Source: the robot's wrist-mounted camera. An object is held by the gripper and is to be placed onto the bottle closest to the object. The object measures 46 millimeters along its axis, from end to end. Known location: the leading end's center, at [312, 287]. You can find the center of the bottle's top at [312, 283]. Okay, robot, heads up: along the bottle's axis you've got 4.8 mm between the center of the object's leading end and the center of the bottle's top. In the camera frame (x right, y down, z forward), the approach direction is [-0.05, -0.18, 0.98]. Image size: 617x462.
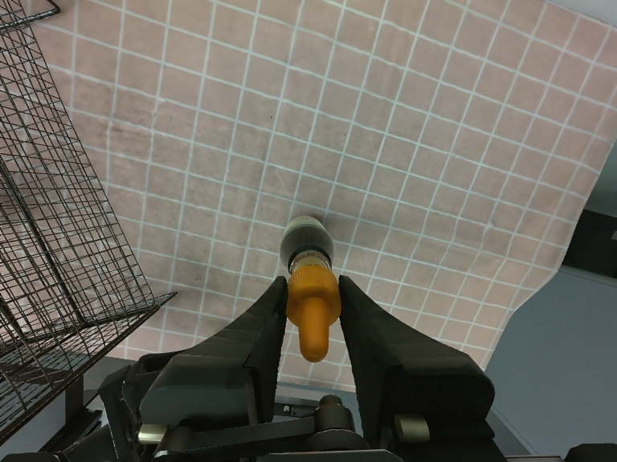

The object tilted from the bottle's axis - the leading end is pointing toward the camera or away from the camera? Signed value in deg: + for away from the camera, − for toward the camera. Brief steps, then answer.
If it were straight, the object would be seen about 27° from end-on
It's seen about 36° from end-on
Its tail end leans 36 - 27 = 9° away from the camera, so its leading end points toward the camera
Answer: -9
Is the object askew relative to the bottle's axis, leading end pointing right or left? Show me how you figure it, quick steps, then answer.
Leading end at [312, 287]
30 mm back along its center line: [314, 326]
If it were straight, that would be at [317, 317]
The difference has a component of 4.5 px left
At about 2.16 px/mm, that's 4.5 / 2.16 = 2.1 mm
Its tail end leans asin(2.1 / 30) = 4° that way, so its leading end points right
Answer: right
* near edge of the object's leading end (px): [308, 264]
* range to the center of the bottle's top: 12.7 cm
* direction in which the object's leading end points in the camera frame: [0.00, -0.33, 0.94]
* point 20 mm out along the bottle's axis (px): [315, 300]
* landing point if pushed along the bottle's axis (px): [312, 283]
